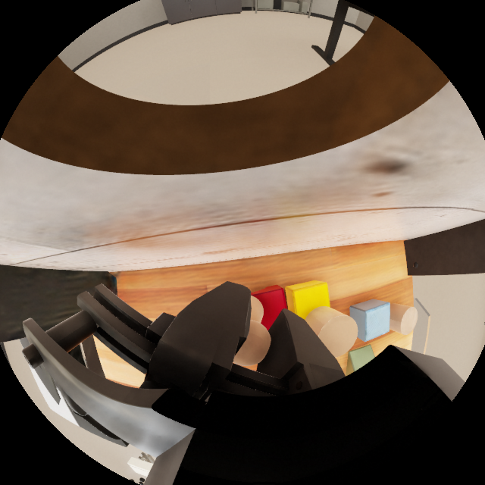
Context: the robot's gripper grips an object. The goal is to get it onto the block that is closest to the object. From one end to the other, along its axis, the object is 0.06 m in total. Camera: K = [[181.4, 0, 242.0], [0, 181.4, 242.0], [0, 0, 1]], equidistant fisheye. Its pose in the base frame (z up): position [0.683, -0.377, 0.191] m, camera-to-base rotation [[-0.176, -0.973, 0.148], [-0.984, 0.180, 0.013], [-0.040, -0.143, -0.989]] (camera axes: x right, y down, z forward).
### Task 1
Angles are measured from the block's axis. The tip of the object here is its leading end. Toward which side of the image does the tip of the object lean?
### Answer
Left
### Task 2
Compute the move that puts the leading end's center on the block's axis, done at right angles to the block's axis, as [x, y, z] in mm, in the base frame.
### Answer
[-4.8, 0.7, 0.0]
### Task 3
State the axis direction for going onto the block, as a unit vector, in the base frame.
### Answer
[0.00, 0.00, -1.00]
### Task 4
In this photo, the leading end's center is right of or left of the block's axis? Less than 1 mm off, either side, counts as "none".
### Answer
none
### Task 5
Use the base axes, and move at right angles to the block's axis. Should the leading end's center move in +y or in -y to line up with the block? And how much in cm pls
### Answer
+y, 0.1 cm
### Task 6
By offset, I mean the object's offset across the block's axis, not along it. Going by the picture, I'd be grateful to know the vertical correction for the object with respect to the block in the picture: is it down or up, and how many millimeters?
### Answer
Down, 5 mm
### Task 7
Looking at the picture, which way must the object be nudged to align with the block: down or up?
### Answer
Down
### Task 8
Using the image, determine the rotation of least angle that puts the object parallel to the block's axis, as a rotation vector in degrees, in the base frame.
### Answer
[-1, 2, 0]
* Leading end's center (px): [245, 311]
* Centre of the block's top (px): [245, 316]
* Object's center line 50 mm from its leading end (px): [246, 342]
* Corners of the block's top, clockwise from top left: [200, 303], [283, 287], [290, 326], [209, 341]
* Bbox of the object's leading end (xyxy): [227, 294, 263, 328]
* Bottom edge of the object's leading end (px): [245, 328]
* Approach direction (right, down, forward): [0.04, 0.14, 0.99]
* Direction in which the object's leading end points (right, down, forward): [0.01, 0.12, 0.99]
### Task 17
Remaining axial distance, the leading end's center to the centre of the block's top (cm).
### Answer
Unclear at this size: probably 0 to 0.9 cm. A closer look would settle it.
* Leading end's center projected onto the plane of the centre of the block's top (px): [245, 310]
